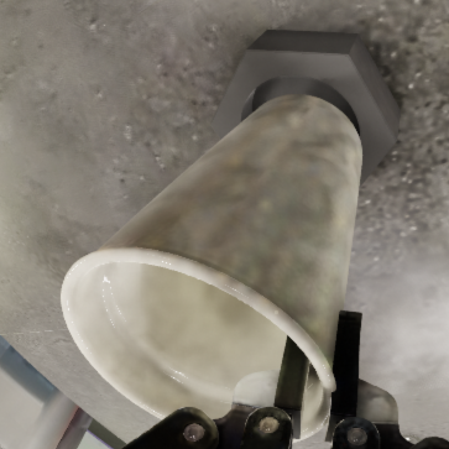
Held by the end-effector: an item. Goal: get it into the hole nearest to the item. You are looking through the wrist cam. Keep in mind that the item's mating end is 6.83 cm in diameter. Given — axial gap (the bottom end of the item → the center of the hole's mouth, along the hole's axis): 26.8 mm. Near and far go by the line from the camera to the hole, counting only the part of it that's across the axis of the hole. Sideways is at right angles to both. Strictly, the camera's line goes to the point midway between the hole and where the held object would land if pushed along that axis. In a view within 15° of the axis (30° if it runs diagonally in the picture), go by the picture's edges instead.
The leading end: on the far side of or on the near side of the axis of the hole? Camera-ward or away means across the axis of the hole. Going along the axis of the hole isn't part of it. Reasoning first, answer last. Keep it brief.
Leading end at [302, 149], hole at [298, 132]
Gap along the axis ≈ 26.8 mm
Pushed straight in, it lands at [313, 126]
Its miss has a component of 11.7 px to the near side
Scale that way ≈ 1.44 px/mm
Offset = 11.7 / 1.44 = 8.1 mm
Answer: Near side
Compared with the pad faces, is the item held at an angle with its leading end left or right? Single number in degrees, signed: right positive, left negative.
+7
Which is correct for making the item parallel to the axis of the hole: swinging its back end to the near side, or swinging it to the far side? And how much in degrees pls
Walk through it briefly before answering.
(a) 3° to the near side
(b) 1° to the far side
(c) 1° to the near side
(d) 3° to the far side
If it were straight, the item would be seen about 34° from end-on
It's seen about 31° from end-on
Its back end leans 34 - 31 = 3° to the near side, so its leading end points to the far side
Answer: d
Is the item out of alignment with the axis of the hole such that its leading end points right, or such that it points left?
Right
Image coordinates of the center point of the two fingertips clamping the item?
[325, 326]
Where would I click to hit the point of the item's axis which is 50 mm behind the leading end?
[276, 199]
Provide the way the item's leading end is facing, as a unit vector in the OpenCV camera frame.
[0.21, -0.46, 0.86]
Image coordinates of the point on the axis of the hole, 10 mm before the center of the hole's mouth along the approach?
[294, 140]
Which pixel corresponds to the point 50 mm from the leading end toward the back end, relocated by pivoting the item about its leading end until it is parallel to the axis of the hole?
[277, 205]
